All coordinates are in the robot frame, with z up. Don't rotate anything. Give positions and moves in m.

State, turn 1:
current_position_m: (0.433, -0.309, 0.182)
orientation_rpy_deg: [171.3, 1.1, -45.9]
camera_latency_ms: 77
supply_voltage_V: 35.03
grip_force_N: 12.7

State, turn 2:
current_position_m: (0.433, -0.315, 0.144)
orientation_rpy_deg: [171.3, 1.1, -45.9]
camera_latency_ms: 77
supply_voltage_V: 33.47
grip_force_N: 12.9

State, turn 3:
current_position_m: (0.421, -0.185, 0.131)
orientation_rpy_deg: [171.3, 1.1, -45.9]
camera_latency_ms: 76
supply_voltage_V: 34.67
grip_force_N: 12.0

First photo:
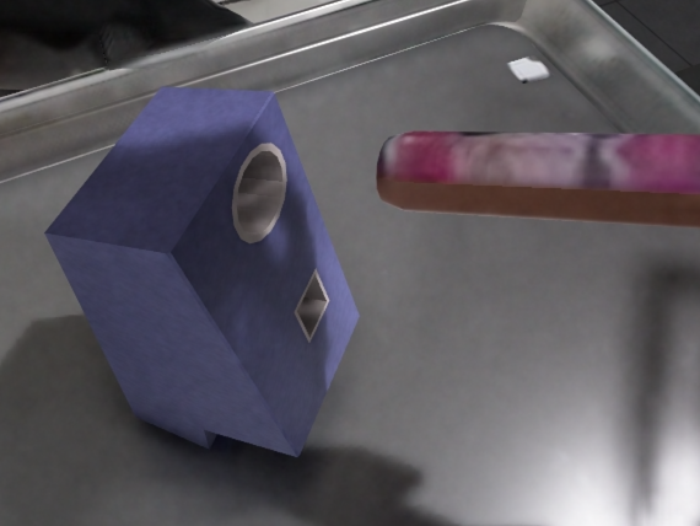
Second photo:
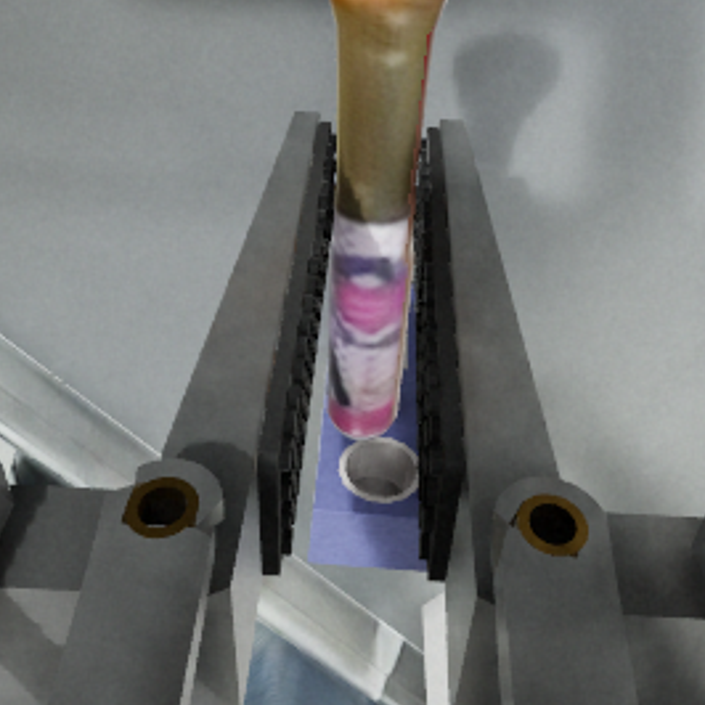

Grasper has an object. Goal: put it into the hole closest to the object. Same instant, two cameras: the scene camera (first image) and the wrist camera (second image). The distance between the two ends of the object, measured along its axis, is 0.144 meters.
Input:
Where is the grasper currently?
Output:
(0.421, -0.185, 0.131)
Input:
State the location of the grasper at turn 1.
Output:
(0.433, -0.309, 0.182)
